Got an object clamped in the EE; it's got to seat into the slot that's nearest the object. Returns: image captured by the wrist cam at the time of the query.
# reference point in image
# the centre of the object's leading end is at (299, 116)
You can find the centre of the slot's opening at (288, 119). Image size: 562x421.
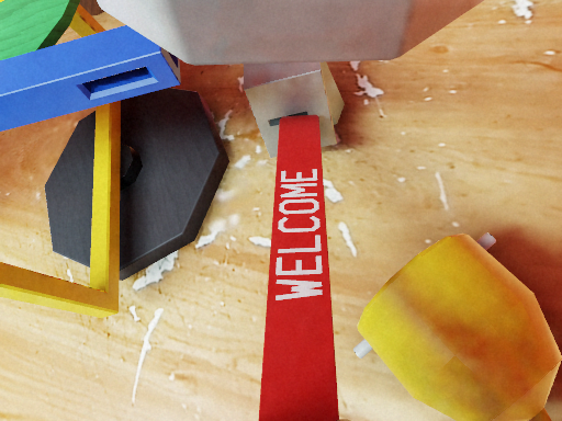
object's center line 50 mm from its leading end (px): (299, 180)
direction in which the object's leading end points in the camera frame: [0.03, -0.64, 0.77]
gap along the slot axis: 0.6 mm
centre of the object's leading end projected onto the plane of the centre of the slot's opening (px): (299, 115)
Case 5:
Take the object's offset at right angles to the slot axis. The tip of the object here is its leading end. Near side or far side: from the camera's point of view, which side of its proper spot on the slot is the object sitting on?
Near side
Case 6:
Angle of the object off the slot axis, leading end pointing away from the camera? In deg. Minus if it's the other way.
12
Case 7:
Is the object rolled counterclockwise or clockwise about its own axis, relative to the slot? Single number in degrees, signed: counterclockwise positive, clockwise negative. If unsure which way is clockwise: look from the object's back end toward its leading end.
-9
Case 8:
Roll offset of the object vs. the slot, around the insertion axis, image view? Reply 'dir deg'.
cw 9
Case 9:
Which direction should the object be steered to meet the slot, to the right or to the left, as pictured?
It should be steered to the left.
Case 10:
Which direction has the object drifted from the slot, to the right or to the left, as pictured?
It has drifted to the right.
